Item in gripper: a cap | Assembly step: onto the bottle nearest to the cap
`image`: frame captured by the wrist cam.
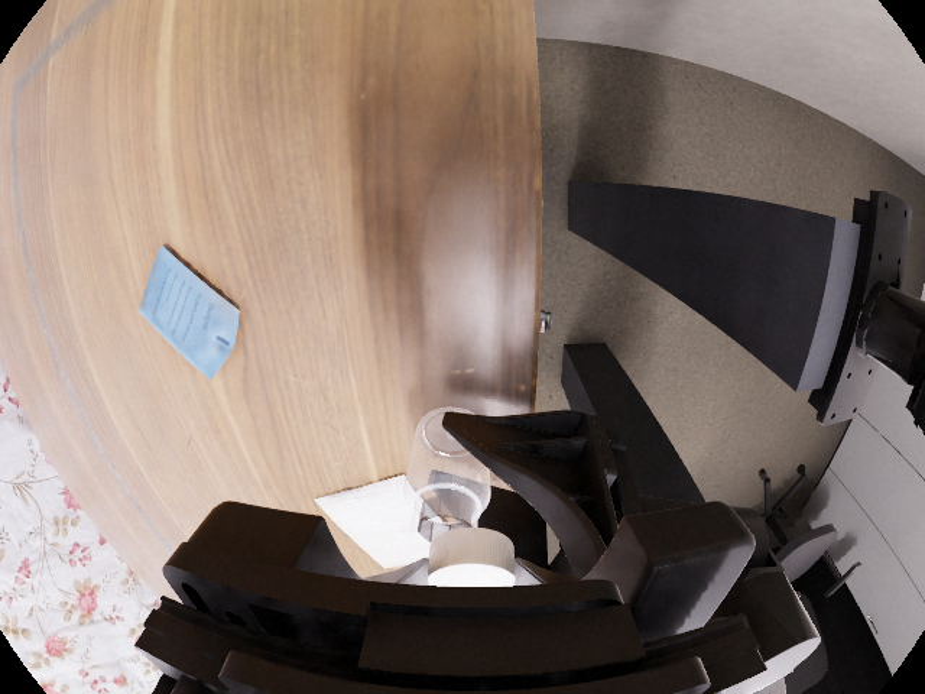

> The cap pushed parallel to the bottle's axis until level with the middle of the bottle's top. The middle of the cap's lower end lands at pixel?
[472, 525]

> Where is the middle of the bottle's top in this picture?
[443, 530]

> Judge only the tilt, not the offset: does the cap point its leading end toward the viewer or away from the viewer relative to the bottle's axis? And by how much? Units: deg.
2° toward

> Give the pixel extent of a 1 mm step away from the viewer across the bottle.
1.2

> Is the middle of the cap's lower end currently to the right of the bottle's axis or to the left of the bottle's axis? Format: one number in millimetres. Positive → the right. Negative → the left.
13.3

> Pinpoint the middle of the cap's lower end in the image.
[471, 550]

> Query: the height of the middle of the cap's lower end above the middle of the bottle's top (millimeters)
14.4

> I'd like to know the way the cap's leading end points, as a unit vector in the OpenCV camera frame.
[0.02, -0.45, 0.89]

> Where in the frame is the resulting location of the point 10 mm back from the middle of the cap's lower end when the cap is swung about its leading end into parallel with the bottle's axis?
[471, 569]

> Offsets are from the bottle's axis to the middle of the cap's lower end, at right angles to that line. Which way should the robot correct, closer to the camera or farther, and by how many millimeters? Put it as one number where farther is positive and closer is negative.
+5.7 mm

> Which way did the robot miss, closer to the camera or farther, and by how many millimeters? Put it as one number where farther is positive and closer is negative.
-5.7 mm

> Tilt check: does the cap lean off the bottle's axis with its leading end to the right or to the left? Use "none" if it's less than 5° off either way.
none

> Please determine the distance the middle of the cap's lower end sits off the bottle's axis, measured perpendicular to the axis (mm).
14.4
